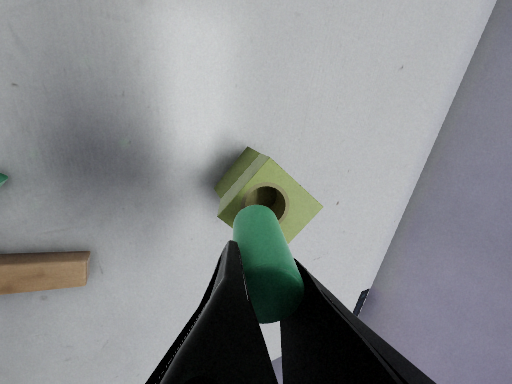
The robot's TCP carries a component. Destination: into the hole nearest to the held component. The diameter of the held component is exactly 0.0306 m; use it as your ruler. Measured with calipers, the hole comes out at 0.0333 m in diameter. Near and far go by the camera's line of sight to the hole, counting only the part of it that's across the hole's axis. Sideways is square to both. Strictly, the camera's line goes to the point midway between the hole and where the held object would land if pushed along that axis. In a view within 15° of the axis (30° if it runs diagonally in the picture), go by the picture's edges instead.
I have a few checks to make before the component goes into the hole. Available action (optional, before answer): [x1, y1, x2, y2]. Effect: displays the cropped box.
[160, 140, 350, 330]
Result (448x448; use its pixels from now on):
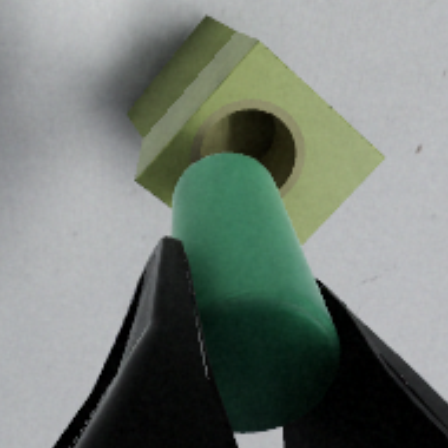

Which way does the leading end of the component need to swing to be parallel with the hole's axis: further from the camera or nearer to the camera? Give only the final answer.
Further

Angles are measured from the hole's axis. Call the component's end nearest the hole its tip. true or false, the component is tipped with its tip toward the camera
true

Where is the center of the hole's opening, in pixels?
(248, 156)

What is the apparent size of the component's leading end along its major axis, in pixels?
104 px

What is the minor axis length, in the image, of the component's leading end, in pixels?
92 px

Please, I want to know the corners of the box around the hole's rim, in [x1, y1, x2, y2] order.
[199, 109, 296, 202]

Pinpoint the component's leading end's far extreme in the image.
(242, 240)

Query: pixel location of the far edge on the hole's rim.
(264, 199)

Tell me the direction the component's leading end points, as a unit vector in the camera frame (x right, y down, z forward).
[-0.08, -0.32, 0.94]

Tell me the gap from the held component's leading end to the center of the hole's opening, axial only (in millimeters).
23.5 mm

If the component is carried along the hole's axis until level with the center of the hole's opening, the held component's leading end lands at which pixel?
(217, 171)
